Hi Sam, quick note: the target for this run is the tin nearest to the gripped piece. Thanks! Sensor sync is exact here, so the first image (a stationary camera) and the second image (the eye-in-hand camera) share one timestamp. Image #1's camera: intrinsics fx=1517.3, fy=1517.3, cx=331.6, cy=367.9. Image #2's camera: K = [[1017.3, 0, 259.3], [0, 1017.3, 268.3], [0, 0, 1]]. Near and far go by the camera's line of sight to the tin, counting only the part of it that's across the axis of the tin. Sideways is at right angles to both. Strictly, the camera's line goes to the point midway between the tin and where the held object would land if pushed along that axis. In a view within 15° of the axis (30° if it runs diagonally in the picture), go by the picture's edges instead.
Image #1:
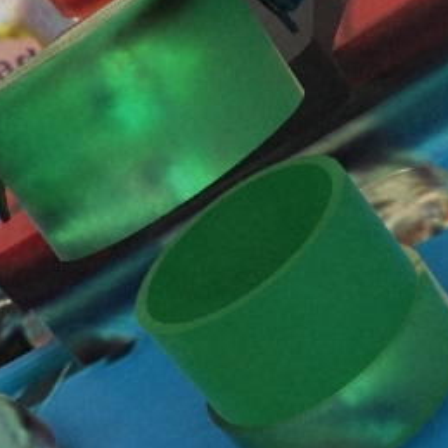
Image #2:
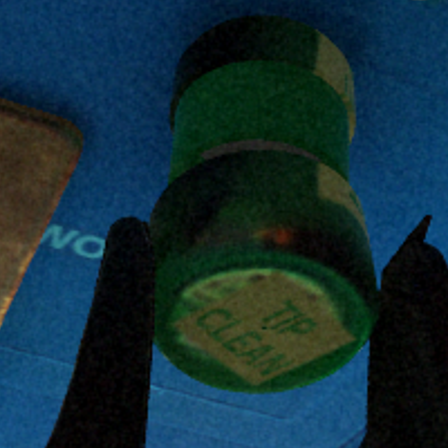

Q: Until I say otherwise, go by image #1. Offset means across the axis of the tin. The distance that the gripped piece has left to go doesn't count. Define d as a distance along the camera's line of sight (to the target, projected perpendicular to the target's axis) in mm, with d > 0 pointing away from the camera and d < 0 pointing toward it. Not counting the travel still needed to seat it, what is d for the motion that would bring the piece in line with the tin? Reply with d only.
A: -2.1

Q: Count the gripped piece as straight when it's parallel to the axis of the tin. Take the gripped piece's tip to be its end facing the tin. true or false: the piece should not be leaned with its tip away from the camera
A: false

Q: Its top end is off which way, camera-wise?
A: Away from the camera.

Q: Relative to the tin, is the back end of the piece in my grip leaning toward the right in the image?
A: Yes

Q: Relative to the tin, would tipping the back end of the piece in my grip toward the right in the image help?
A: No
